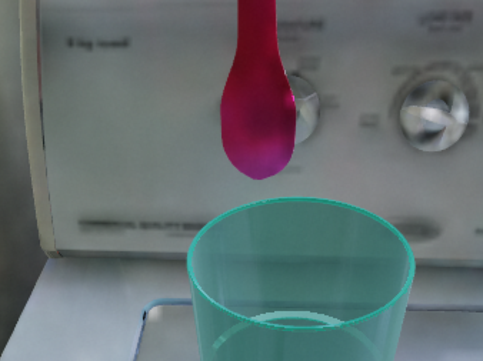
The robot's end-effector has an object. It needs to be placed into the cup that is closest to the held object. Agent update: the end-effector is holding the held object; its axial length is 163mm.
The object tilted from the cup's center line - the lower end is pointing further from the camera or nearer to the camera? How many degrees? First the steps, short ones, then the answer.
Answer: Lower end at (256, 178)
50 mm back along its center line: (256, 32)
If it were straight, that would be at (256, 26)
The difference has a component of 4.9 px nearer to the camera
At about 1.13 px/mm, that's 4.9 / 1.13 = 4.3 mm
Its upper end leans asin(4.3 / 50) = 5° that way, so its lower end points further from the camera
Final answer: 5° further
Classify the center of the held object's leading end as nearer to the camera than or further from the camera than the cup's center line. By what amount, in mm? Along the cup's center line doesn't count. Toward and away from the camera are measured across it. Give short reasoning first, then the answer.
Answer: Lower end at (256, 178), cup at (299, 254)
Gap along the axis ≈ 32.8 mm
Pushed straight in, it lands at (257, 255)
Its miss has a component of 1.5 px nearer to the camera
Scale that way ≈ 1.52 px/mm
Offset = 1.5 / 1.52 = 1.0 mm
Final answer: 1.0 mm nearer
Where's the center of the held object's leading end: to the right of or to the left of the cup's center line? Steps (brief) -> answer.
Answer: Lower end at (256, 178), cup at (299, 254)
Gap along the axis ≈ 32.8 mm
Pushed straight in, it lands at (257, 255)
Its miss has a component of 42.3 px to the left
Scale that way ≈ 2.63 px/mm
Offset = 42.3 / 2.63 = 16.1 mm
Final answer: left
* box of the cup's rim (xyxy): [191, 198, 409, 325]
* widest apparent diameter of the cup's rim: 218 px
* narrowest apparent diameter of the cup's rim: 127 px
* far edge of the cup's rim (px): (298, 198)
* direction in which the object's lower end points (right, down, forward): [0.03, 0.67, 0.74]
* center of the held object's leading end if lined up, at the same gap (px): (303, 177)
